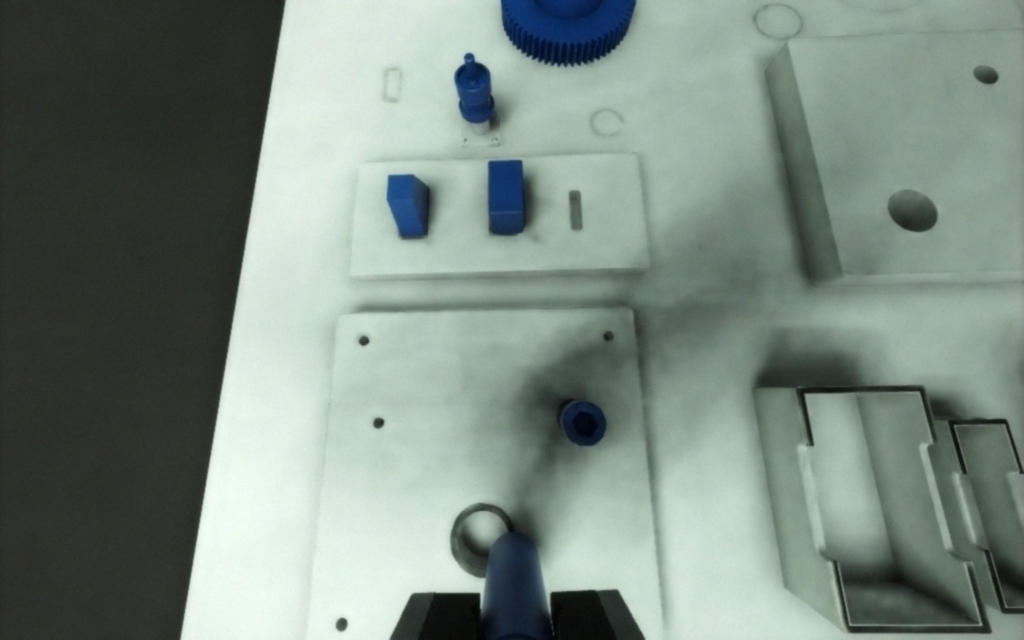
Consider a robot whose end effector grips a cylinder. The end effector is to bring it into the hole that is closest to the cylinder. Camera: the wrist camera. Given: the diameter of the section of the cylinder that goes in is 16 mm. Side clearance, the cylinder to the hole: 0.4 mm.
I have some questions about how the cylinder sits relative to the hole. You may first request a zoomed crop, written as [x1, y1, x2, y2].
[410, 430, 620, 640]
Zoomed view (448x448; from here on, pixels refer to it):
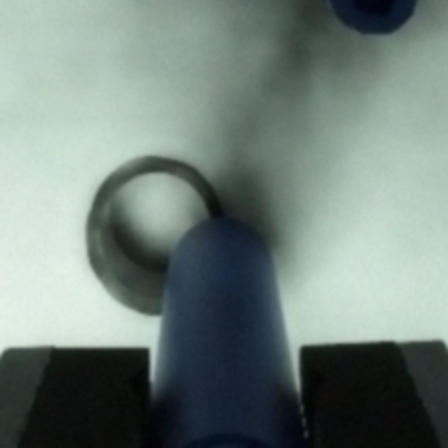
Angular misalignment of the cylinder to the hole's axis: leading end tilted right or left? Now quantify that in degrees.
left, 1°
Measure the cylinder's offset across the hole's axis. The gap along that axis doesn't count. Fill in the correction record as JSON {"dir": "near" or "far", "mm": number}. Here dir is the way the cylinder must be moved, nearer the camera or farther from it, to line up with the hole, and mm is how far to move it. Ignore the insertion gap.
{"dir": "near", "mm": 3.4}
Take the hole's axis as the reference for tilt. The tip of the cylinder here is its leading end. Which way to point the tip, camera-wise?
Toward the camera.
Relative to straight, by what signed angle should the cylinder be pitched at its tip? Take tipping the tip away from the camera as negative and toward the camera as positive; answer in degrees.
+2°
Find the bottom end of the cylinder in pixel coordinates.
[221, 276]
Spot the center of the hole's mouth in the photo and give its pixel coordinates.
[156, 234]
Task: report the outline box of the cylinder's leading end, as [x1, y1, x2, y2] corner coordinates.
[167, 215, 275, 339]
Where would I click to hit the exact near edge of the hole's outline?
[165, 172]
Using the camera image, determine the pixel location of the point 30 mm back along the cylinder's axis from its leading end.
[223, 407]
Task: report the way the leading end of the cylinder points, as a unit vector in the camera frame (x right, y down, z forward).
[0.00, 0.24, 0.97]
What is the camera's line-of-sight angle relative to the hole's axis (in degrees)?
23°
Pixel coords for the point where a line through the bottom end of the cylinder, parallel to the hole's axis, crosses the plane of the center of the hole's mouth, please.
[221, 272]
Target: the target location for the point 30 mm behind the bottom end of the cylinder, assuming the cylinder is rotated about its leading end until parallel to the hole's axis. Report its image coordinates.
[215, 420]
